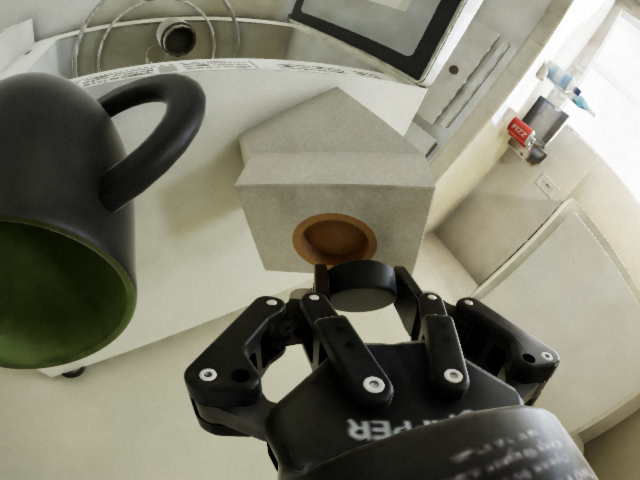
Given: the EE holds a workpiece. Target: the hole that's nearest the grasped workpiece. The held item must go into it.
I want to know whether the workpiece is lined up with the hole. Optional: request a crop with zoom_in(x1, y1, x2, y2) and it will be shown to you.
zoom_in(260, 150, 440, 330)
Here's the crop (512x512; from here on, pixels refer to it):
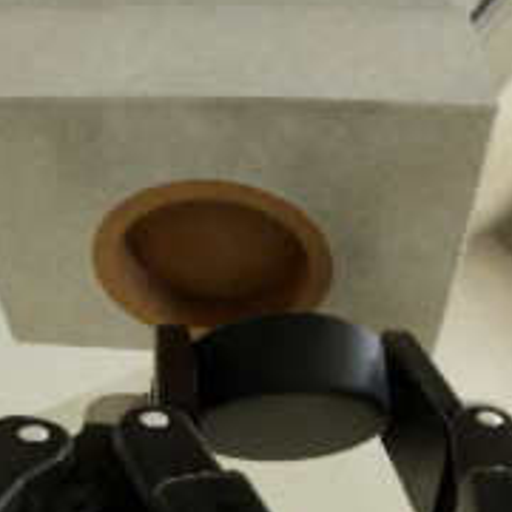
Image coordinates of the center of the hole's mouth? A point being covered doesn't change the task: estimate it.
(211, 270)
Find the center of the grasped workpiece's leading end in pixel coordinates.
(282, 356)
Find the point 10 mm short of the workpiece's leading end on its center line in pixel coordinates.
(285, 399)
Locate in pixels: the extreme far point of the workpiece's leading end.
(274, 396)
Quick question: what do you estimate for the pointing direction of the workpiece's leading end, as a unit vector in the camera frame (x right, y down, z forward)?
[0.02, -0.84, 0.55]
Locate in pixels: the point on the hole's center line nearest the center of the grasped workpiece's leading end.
(204, 333)
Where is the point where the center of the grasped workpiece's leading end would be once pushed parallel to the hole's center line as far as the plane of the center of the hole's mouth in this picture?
(285, 293)
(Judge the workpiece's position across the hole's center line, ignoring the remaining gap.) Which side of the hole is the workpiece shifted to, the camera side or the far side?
The far side, 6 mm.
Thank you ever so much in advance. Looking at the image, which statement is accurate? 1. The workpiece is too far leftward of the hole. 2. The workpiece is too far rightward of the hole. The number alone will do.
2
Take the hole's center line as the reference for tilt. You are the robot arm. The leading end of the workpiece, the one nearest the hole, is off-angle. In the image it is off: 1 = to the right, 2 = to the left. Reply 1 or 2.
2
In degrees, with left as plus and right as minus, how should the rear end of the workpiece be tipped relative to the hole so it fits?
+6°
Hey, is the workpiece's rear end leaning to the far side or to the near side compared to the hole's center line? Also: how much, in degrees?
10° to the far side
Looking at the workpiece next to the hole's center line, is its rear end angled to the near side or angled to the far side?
Far side
